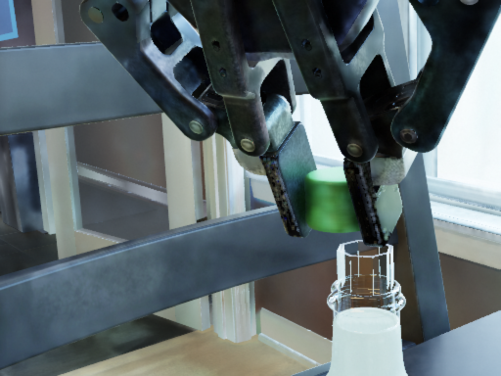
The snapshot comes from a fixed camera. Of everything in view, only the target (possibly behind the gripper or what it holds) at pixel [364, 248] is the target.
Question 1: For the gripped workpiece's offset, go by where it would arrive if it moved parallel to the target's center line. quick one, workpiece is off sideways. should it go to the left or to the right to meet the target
to the right
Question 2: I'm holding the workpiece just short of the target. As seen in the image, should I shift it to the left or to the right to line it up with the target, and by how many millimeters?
To the right, 7.9 mm
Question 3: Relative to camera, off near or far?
Near
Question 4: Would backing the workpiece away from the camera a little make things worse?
No
